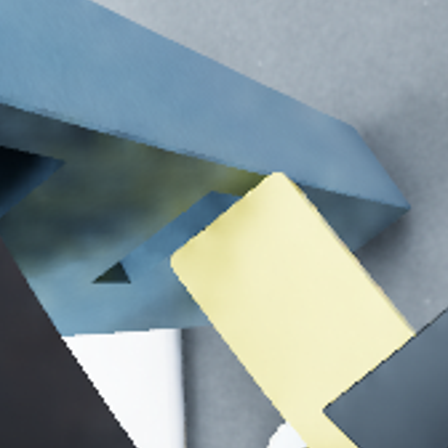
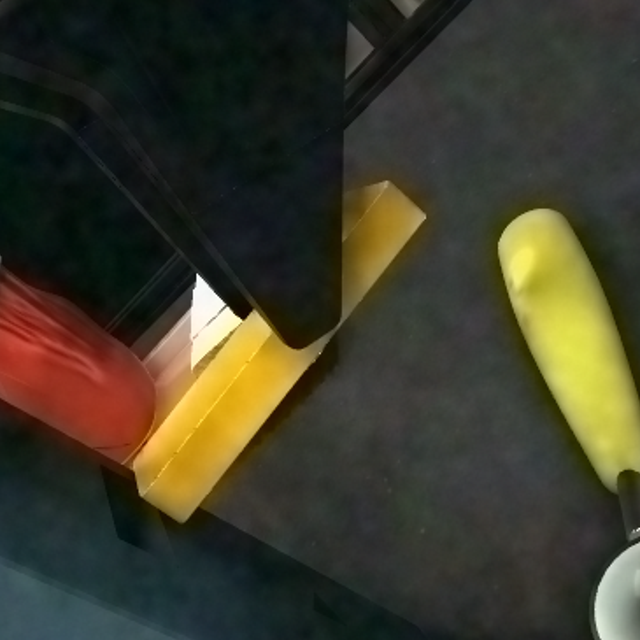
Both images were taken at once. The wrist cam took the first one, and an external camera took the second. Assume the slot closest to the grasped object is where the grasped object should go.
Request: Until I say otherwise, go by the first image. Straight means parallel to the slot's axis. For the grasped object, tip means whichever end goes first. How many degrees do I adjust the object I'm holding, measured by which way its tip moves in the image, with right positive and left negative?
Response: 5°

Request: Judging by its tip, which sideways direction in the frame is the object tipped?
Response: Left

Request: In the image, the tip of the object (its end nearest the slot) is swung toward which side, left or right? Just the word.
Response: left

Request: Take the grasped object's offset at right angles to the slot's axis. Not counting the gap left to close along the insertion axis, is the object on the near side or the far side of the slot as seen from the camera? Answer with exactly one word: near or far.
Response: far

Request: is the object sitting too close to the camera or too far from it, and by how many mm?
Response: too far from the camera, 1.1 mm

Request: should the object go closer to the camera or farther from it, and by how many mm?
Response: closer to the camera, 1.1 mm

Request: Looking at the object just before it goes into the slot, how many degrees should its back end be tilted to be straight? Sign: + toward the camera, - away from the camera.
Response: +2°

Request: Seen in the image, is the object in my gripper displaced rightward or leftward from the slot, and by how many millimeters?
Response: Rightward, 11.2 mm

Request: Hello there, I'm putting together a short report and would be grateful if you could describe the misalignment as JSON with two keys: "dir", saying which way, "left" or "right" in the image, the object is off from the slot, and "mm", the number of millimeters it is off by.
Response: {"dir": "right", "mm": 11.2}

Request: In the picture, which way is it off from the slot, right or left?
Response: right
